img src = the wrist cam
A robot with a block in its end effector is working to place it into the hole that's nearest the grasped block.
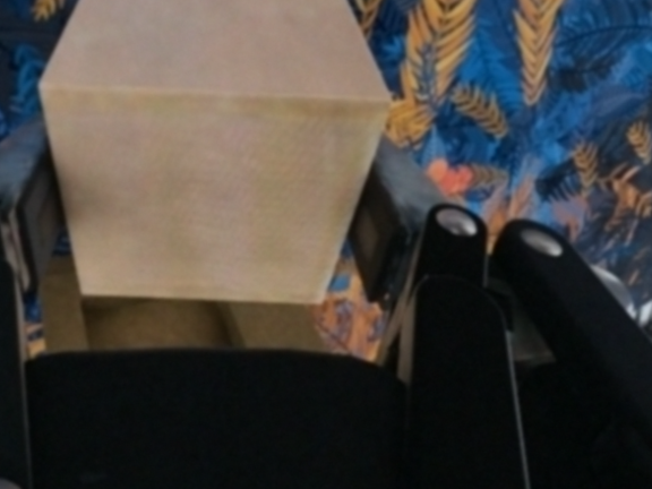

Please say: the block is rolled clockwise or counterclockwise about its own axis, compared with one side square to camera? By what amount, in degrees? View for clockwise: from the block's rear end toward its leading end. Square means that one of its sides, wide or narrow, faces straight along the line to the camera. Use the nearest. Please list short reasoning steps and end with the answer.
Across its leading end, its midline runs from [100, 209] to [306, 218]
Square to the camera, that would run from [101, 207] to [307, 220]
So it's rolled about 1° counterclockwise
So: counterclockwise, 1 degree
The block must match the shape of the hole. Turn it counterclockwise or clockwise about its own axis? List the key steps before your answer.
Across its leading end, its midline runs from [100, 209] to [306, 218]
Matched to the hole, that would run from [101, 236] to [296, 193]
So it's rolled about 20° clockwise
So: counterclockwise
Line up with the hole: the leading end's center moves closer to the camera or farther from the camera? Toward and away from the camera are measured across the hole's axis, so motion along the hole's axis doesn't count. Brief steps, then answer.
Leading end at [204, 214], hole at [170, 349]
Gap along the axis ≈ 81.8 mm
Pushed straight in, it lands at [171, 348]
Its miss has a component of 1.7 px farther from the camera
Scale that way ≈ 2.36 px/mm
Offset = 1.7 / 2.36 = 0.7 mm
So: closer
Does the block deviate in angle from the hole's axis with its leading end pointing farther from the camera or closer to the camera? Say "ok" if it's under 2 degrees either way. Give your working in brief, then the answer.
If it were straight, the block would be seen about 42° from end-on
It's seen about 43° from end-on
Its rear end leans 43 - 42 = 1° farther from the camera, so its leading end points closer to the camera
So: ok
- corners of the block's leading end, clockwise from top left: [115, 145], [295, 153], [322, 305], [80, 295]
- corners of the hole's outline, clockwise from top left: [79, 299], [216, 273], [269, 404], [107, 452]
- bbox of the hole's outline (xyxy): [79, 273, 269, 452]
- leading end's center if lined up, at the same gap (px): [202, 215]
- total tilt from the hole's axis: 7 degrees
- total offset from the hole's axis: 0.8 mm
